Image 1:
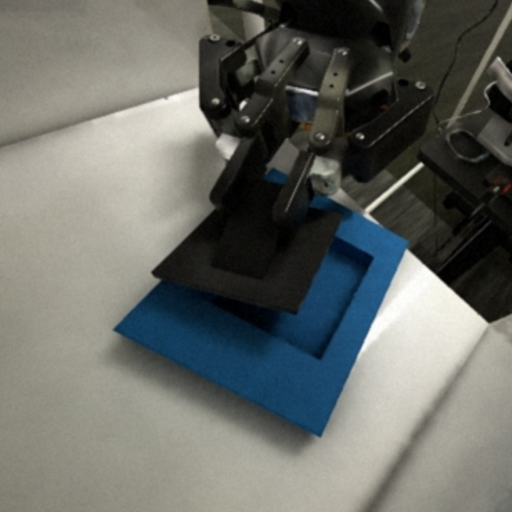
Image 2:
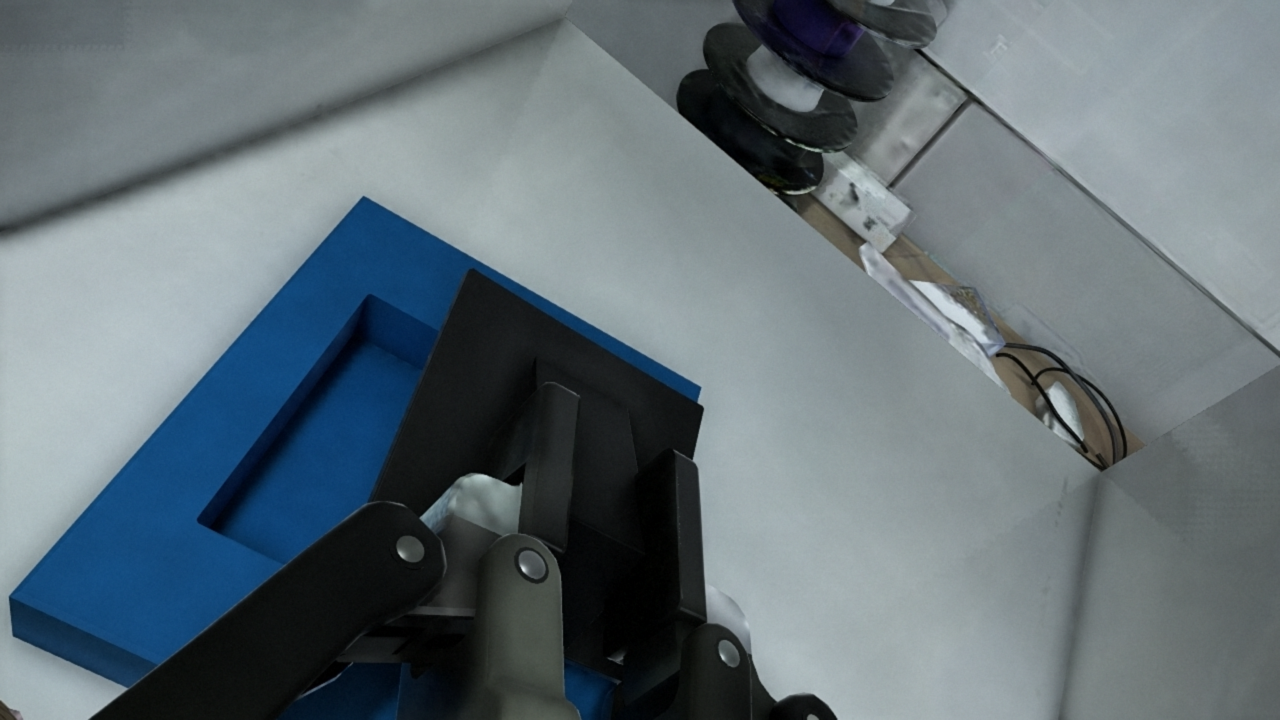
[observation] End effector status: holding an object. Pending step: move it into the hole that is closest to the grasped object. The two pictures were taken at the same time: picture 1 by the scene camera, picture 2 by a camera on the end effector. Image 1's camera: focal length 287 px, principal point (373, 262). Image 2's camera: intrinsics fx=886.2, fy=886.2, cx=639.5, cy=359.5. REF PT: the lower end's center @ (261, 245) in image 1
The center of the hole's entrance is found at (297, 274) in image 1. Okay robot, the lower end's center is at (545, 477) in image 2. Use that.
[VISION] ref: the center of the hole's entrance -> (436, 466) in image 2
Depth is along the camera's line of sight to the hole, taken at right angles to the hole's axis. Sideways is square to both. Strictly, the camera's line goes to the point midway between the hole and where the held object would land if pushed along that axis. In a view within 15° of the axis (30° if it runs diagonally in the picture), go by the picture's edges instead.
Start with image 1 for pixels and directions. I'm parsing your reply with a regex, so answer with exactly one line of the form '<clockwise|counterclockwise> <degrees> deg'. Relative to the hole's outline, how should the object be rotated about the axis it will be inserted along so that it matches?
clockwise 8.6 deg

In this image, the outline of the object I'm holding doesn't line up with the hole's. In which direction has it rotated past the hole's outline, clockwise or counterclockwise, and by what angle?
Counterclockwise, 8.6°.

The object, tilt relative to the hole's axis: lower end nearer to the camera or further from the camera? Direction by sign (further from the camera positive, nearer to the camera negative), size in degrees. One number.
-14.8

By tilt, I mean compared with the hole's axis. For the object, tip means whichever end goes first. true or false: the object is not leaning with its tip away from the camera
true

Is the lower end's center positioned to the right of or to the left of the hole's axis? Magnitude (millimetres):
Left, 18 mm

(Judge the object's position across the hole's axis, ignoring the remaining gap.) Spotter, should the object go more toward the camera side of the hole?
Yes
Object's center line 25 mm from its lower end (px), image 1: (252, 206)
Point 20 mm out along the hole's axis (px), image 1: (299, 257)
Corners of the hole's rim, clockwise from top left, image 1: (278, 205), (374, 256), (320, 360), (199, 296)
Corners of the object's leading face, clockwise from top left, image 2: (461, 274), (693, 412), (633, 692), (336, 570)
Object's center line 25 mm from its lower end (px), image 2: (612, 446)
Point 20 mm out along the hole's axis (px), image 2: (465, 417)
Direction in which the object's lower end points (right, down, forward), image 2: [-0.59, 0.34, 0.74]
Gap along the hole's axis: 14 mm
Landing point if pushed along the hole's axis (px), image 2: (522, 508)
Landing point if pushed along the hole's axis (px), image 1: (263, 257)
